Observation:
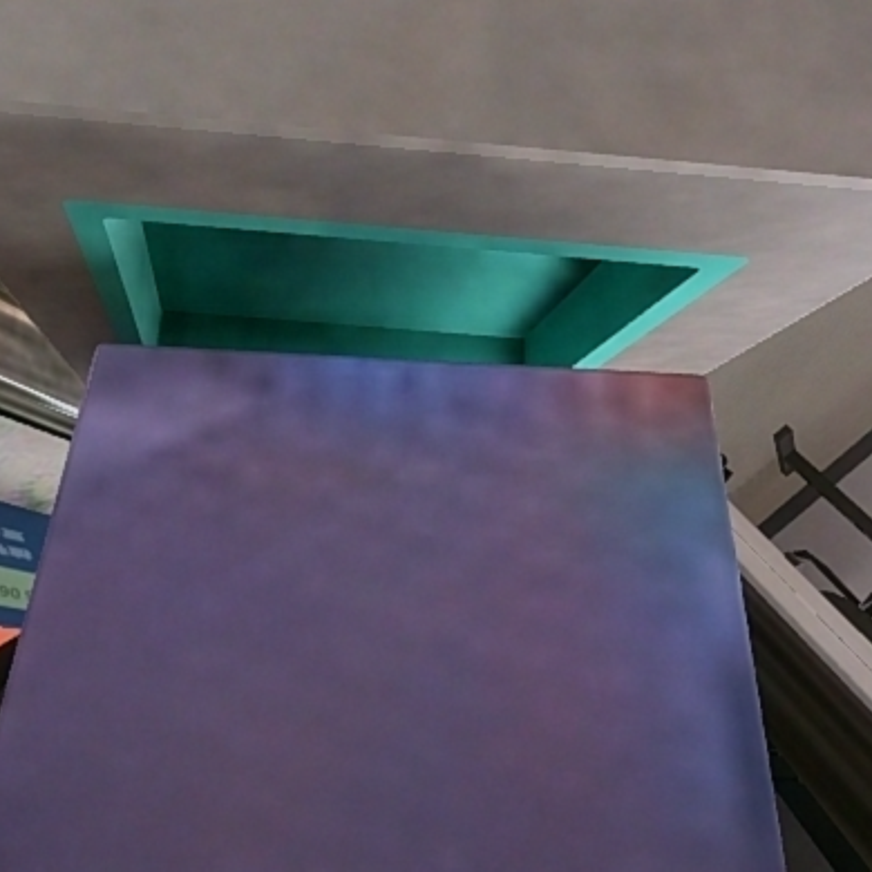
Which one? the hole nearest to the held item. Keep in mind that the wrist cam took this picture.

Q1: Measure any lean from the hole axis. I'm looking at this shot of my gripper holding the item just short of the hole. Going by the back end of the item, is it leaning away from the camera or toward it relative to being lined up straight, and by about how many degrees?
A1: Toward the camera, 14°
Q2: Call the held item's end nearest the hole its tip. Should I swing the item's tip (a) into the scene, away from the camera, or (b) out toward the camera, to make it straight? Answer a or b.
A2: b
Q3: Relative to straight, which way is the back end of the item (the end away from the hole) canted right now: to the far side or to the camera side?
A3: Camera side
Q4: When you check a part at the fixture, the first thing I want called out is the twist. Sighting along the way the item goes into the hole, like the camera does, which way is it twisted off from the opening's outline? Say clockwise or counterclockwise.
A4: counterclockwise
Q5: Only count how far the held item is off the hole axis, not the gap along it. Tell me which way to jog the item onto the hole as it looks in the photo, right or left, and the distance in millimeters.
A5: Left, 3 millimeters
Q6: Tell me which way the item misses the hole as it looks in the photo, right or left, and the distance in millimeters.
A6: Right, 3 millimeters
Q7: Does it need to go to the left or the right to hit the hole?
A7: left
